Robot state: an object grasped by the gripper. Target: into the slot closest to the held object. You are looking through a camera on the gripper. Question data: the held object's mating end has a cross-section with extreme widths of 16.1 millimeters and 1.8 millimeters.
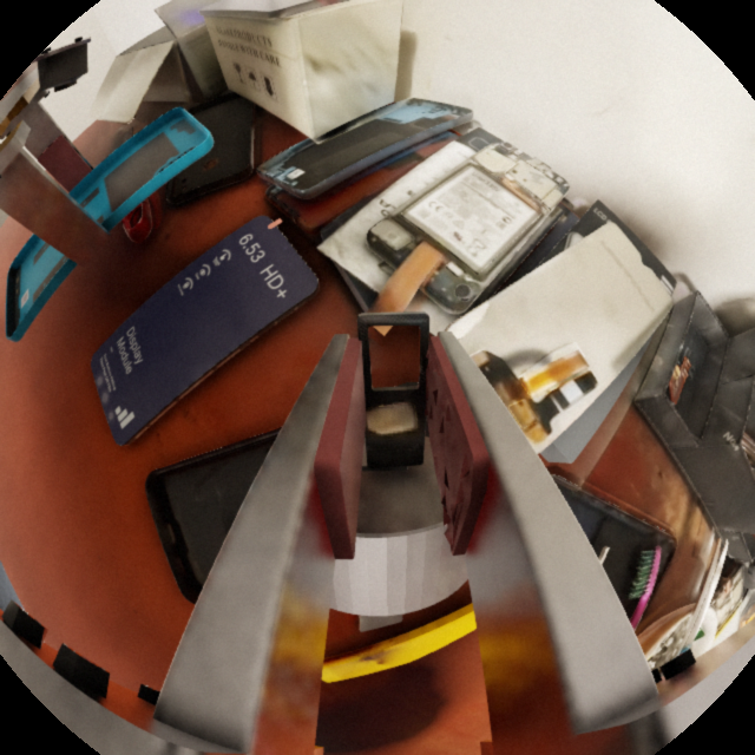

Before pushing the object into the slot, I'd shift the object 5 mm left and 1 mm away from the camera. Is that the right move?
Not yet. Tilt the object's back end 19° away from the camera, pivoting on its leading end. Then make that move, and push it straight in.
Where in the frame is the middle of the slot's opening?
(377,468)
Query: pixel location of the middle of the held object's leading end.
(395,465)
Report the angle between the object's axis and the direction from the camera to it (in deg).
46°
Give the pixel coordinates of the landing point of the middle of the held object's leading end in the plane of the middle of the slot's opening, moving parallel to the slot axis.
(395,469)
